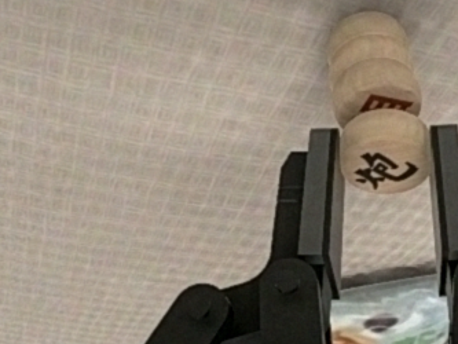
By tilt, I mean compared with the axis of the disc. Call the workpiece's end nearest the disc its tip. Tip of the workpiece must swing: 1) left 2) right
1
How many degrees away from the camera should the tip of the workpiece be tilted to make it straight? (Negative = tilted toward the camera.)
-5°
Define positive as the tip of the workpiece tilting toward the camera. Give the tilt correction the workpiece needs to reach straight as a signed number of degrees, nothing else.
5
